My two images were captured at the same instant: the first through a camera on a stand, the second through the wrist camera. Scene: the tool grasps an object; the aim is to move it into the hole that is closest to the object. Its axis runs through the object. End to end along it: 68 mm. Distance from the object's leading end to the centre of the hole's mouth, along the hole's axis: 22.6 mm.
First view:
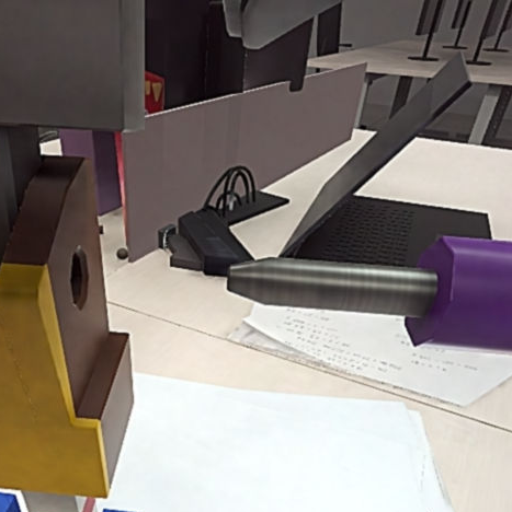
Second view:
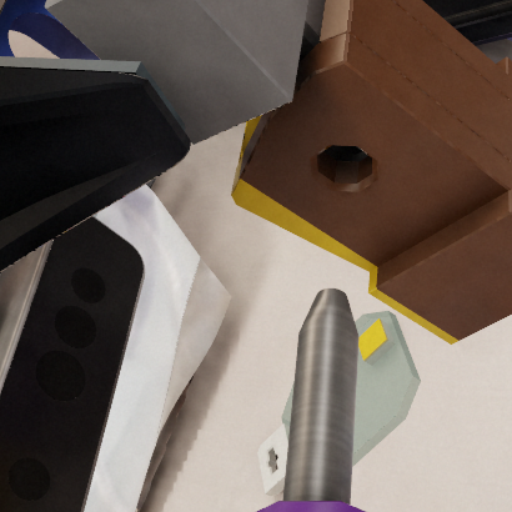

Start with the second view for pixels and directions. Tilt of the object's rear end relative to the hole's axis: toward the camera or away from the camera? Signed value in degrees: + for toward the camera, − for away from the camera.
0
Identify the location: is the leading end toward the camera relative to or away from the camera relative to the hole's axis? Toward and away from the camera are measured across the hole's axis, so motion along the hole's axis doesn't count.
toward
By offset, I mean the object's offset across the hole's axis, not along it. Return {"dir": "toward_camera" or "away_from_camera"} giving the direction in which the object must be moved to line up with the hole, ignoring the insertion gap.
{"dir": "away_from_camera"}
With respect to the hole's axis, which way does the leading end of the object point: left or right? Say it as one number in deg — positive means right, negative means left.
-1
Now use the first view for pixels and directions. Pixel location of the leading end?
(227, 278)
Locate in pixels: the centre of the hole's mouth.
(79, 278)
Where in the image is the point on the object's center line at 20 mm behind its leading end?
(359, 288)
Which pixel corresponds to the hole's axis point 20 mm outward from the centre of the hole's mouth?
(209, 288)
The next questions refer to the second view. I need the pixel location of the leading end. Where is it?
(331, 295)
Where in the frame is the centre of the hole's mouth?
(344, 168)
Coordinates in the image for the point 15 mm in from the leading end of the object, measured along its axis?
(323, 404)
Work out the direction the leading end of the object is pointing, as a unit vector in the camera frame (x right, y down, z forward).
[-0.02, -0.76, 0.65]
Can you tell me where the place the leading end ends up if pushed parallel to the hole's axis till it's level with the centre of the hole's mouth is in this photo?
(346, 159)
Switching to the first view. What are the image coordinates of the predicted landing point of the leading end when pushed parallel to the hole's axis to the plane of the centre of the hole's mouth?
(81, 267)
